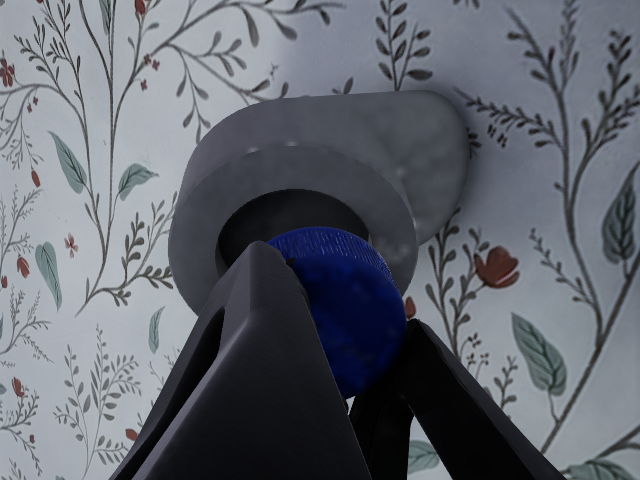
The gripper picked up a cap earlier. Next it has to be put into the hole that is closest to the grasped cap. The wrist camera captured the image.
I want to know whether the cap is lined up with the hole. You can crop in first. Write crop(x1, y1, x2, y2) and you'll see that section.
crop(180, 80, 480, 380)
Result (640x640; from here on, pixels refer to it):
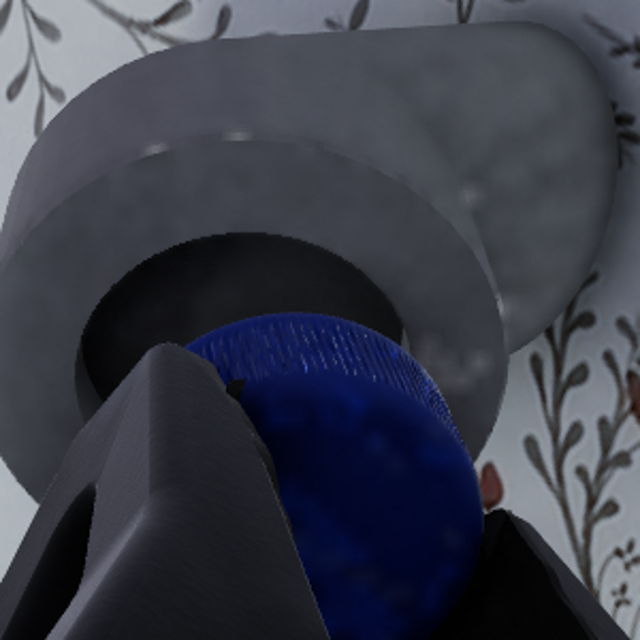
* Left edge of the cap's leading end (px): (109, 492)
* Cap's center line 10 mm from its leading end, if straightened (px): (290, 548)
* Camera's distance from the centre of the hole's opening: 13.6 cm
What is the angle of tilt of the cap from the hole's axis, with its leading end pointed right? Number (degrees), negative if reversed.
-6
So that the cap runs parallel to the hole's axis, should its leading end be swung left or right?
Right
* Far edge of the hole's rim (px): (253, 513)
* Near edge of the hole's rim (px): (234, 232)
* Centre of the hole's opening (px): (244, 381)
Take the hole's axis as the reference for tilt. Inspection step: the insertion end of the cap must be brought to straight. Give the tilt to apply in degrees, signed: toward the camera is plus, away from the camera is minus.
8°
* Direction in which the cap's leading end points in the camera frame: [-0.15, -0.40, 0.90]
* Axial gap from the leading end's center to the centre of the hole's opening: 14.8 mm
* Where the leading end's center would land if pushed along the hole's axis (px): (277, 378)
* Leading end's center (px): (284, 472)
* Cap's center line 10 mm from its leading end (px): (302, 533)
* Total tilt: 10°
